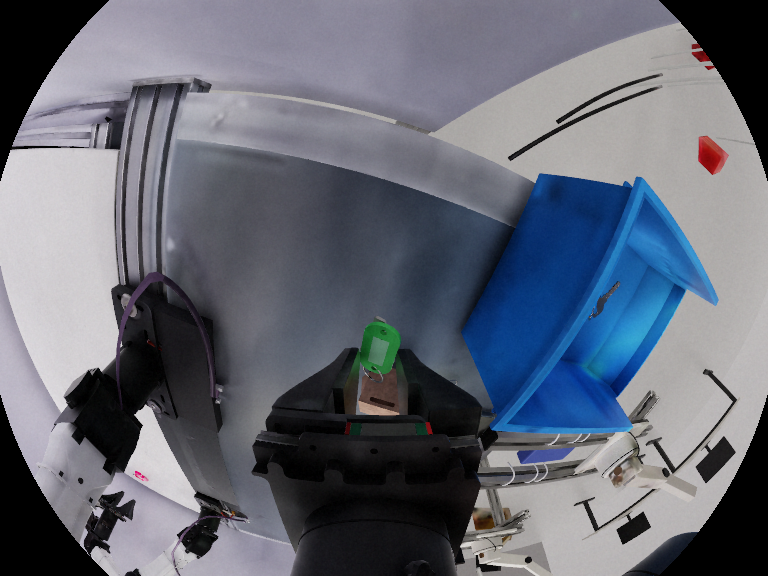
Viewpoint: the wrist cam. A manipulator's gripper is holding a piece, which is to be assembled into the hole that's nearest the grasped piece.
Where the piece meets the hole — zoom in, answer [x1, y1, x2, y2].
[320, 310, 430, 420]
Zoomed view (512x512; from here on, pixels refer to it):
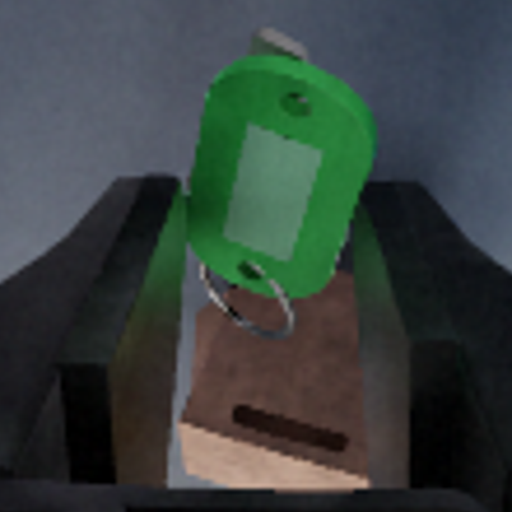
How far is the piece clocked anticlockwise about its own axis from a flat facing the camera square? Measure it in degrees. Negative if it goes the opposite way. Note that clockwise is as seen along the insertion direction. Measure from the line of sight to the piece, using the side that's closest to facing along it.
-29
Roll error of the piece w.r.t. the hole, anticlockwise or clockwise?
Clockwise
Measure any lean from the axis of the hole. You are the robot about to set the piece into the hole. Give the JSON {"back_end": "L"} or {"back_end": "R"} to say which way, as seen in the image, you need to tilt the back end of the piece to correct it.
{"back_end": "L"}
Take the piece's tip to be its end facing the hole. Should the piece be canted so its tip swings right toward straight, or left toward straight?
Right
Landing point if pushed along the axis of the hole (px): (243, 406)
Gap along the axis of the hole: 31.6 mm
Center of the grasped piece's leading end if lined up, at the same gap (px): (290, 348)
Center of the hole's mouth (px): (289, 429)
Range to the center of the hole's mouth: 22.5 cm
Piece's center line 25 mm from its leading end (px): (258, 234)
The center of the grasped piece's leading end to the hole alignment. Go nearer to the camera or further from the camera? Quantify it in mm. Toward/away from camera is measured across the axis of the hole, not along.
Nearer, 4.6 mm
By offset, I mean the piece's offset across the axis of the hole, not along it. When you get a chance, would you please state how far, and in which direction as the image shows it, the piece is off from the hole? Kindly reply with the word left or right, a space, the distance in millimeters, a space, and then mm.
left 7.7 mm
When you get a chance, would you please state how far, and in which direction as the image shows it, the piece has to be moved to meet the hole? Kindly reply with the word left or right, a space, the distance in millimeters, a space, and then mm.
right 7.7 mm
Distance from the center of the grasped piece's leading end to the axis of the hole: 9.0 mm
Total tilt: 7°
